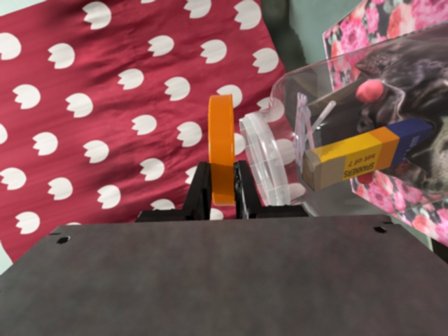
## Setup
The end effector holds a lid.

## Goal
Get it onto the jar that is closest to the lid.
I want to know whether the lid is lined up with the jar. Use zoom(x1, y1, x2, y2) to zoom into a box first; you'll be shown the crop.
zoom(120, 60, 350, 290)
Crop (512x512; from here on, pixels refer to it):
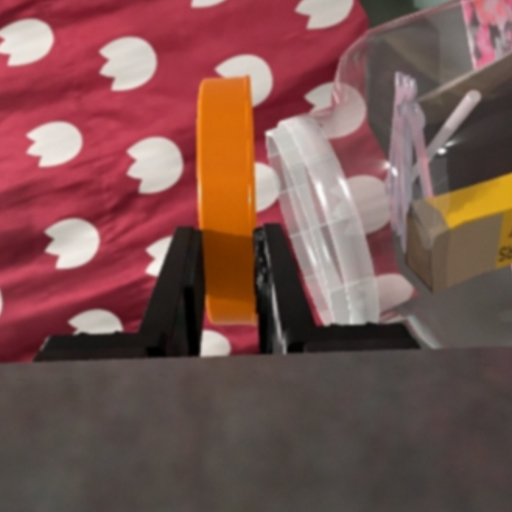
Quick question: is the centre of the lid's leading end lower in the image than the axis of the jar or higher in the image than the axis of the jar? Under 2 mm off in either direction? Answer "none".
higher
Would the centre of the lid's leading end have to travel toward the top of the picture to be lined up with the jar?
no
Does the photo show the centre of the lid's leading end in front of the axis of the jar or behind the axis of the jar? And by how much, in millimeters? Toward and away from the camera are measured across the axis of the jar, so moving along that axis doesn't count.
Hard to tell from this view: somewhere between 35.0 mm in front and 6.0 mm in front. I'd look again from closer, or from another side.
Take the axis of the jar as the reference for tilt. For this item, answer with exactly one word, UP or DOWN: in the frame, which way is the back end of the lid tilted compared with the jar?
UP
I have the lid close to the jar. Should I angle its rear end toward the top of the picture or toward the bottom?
Bottom
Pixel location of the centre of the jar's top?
(298, 233)
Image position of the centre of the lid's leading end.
(252, 202)
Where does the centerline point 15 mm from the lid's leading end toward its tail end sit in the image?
(220, 203)
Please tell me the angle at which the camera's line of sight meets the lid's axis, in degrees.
89
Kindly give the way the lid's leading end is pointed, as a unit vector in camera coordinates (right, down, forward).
[1.00, -0.03, -0.02]
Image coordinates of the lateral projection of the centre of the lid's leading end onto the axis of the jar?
(265, 244)
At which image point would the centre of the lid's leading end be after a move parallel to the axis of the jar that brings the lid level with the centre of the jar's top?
(287, 191)
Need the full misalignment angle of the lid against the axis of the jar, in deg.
16
